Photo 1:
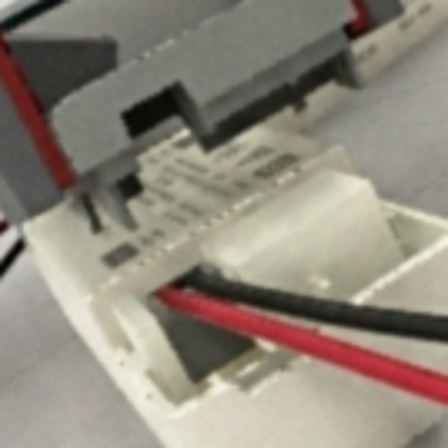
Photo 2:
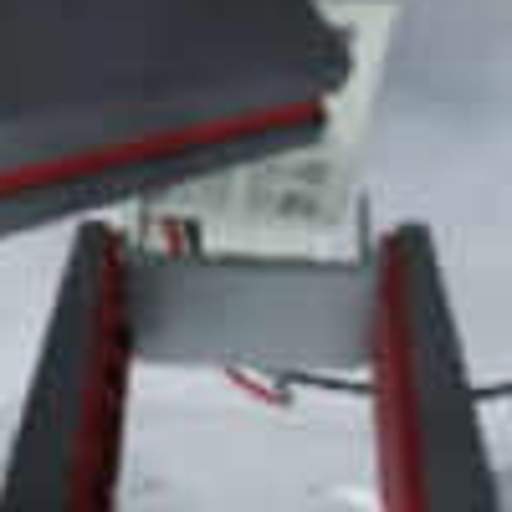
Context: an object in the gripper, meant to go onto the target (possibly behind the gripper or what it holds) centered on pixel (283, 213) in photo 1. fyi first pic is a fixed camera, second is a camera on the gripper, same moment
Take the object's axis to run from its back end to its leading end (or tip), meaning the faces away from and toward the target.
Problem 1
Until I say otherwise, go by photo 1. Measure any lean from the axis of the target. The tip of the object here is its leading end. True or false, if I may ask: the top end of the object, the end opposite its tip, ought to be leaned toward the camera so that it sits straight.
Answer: True
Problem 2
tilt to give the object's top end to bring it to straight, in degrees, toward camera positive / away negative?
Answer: +10.1°
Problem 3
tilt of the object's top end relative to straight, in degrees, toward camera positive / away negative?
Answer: -10.1°
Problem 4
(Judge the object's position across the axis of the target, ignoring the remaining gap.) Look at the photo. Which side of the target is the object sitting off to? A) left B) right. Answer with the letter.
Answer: A
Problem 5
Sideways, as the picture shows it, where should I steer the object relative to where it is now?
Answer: Further right
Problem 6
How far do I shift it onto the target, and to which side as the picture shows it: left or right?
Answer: 4 mm to the right
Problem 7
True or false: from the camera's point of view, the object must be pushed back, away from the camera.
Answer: False
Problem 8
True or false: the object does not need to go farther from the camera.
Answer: True
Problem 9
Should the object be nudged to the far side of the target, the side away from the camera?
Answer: No
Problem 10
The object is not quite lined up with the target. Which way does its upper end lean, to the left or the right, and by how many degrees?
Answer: To the left, 2.8°
